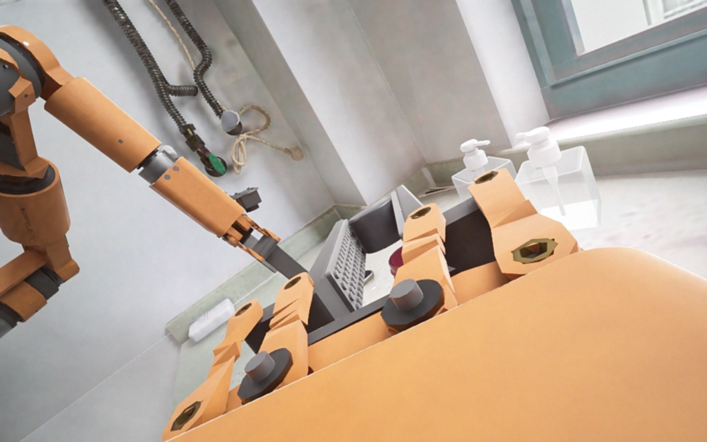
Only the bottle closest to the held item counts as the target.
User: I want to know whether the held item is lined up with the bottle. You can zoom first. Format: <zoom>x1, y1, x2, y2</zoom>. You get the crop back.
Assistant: <zoom>320, 160, 450, 290</zoom>
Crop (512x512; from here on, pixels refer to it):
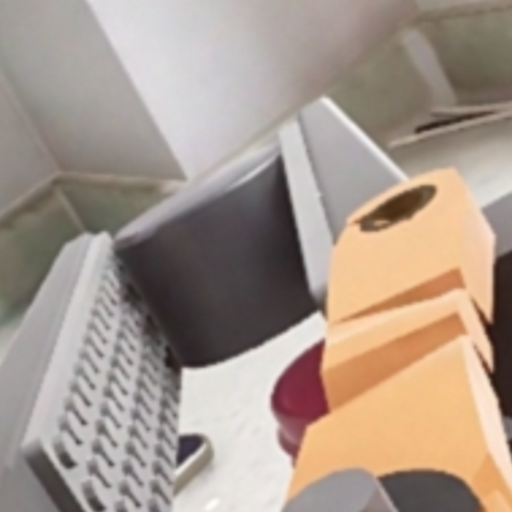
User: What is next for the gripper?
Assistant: Tilt the held item's top 11 deg toward the viewer, pivoting on its bottom. Shift the held item 5.6 mm to the right and 6.8 mm toward the viewer. Then slide it straight on.
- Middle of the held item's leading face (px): (268, 316)
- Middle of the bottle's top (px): (346, 365)
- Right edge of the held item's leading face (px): (357, 265)
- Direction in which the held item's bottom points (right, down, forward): [0.50, 0.86, 0.10]
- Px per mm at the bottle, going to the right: 8.1
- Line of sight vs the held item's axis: 78 deg
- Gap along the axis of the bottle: 8.0 mm
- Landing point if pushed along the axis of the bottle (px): (296, 366)
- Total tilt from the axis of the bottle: 11 deg
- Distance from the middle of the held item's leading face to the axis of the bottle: 8.8 mm
